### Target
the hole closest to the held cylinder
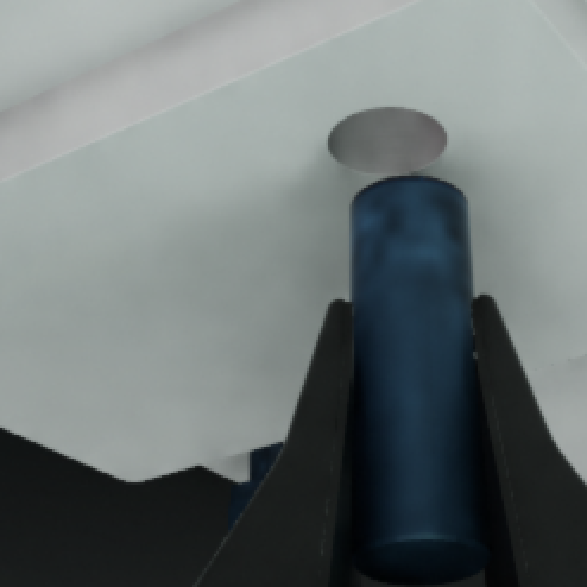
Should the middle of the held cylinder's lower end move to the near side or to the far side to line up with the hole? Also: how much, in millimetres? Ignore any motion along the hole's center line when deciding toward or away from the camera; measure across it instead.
7.2 mm to the far side
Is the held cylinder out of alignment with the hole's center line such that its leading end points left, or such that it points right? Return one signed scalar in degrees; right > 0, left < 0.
1
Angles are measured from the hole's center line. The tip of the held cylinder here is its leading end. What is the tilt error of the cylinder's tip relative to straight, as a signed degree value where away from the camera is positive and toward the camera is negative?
+3°
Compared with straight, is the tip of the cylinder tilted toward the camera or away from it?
The tip is tilted 3° away from the camera.
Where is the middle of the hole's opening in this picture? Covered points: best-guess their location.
(387, 143)
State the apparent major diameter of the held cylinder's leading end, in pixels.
119
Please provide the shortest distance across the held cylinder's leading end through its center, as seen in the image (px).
68
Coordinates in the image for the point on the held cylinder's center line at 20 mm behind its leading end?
(413, 337)
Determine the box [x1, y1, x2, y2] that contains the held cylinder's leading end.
[349, 172, 468, 240]
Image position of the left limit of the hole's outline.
(328, 145)
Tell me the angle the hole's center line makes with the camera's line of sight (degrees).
55
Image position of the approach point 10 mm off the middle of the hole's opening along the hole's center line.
(389, 201)
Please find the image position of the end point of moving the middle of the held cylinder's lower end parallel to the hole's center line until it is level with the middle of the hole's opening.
(404, 112)
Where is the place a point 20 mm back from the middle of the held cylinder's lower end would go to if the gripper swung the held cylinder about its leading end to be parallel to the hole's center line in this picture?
(415, 341)
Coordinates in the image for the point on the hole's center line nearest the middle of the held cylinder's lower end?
(391, 236)
